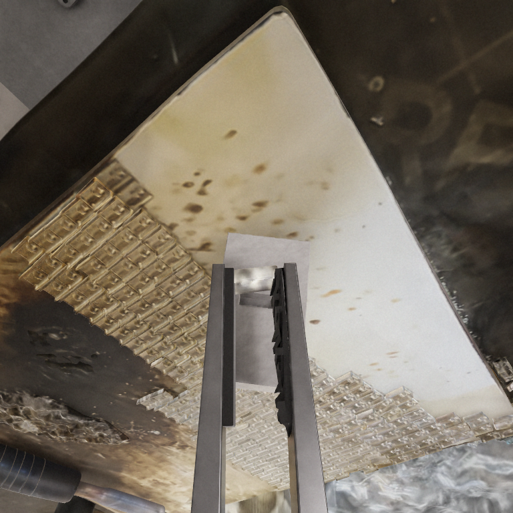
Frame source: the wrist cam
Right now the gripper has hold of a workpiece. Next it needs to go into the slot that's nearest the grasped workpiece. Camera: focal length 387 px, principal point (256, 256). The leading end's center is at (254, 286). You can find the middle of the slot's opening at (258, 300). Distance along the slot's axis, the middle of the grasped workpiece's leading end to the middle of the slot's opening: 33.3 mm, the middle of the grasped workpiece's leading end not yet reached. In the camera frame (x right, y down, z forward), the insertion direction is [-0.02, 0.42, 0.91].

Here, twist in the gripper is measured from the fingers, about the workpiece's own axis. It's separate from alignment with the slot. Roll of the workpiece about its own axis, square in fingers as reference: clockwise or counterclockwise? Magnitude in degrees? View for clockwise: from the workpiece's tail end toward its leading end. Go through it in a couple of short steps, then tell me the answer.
Across its leading end, its midline runs from (232, 289) to (275, 284)
Square in the fingers, that would run from (232, 287) to (275, 286)
So it's rolled about 6° counterclockwise
So: counterclockwise, 6°
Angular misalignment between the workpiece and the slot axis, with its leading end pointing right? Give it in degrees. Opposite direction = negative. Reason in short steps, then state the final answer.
Leading end at (254, 286)
10 mm back along its center line: (254, 276)
If it were straight, that would be at (254, 276)
The difference has a component of 0.2 px left
At about 2.97 px/mm, that's 0.2 / 2.97 = 0.1 mm
Its tail end leans asin(0.1 / 10) = 1° that way, so its leading end points right
So: 1
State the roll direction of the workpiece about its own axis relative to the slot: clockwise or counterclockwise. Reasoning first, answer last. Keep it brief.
Across its leading end, its midline runs from (232, 289) to (275, 284)
Matched to the slot, that would run from (232, 284) to (275, 289)
So it's rolled about 14° counterclockwise
So: counterclockwise
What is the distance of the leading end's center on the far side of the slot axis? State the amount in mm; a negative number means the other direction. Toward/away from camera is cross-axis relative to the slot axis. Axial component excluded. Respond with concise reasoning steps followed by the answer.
Leading end at (254, 286), slot at (258, 300)
Gap along the axis ≈ 33.3 mm
Pushed straight in, it lands at (252, 313)
Its miss has a component of 13.8 px closer to the camera
Scale that way ≈ 2.17 px/mm
Offset = 13.8 / 2.17 = 6.4 mm
So: -6.4
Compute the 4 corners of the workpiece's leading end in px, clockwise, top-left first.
(231, 283), (274, 278), (276, 290), (232, 295)
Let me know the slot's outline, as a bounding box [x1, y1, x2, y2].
[237, 291, 278, 309]
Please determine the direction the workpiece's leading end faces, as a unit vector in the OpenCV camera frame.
[-0.02, 0.42, 0.91]
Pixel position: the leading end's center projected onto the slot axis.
(260, 271)
